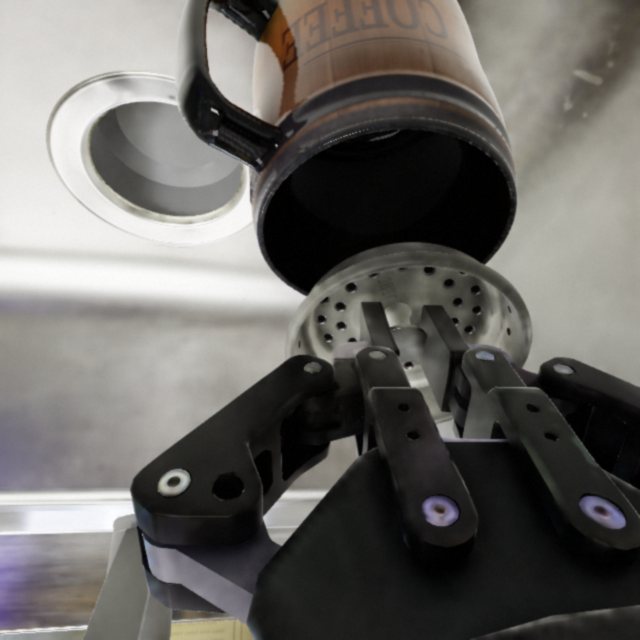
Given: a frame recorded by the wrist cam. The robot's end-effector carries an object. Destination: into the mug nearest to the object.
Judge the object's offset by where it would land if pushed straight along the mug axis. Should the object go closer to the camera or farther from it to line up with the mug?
Closer

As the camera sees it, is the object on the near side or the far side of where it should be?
the far side

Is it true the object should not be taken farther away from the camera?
Yes

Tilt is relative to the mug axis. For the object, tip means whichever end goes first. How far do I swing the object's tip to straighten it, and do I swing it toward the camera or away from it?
16°, toward the camera

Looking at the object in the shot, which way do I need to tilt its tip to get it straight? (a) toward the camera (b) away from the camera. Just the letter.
a
